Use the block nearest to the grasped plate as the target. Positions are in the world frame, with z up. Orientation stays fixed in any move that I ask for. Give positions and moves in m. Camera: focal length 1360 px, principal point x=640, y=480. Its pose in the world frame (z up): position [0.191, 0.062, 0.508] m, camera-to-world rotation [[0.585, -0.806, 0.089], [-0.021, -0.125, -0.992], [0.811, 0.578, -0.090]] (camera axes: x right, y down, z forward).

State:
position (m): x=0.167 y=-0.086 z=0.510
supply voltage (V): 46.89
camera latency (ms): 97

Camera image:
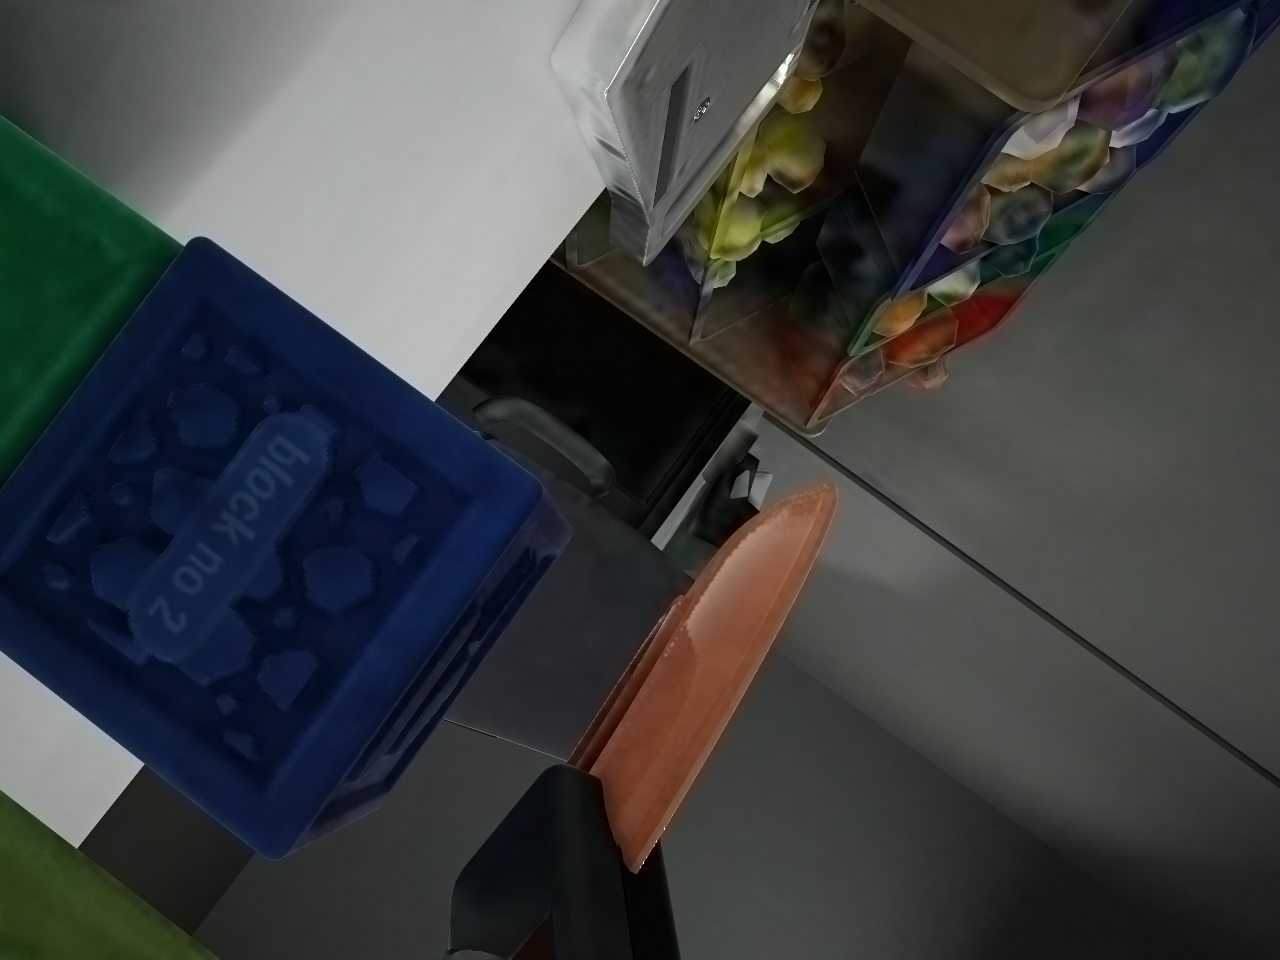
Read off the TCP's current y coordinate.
-0.086
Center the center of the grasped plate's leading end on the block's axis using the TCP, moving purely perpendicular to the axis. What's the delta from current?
x=-0.001 y=-0.004 z=0.000
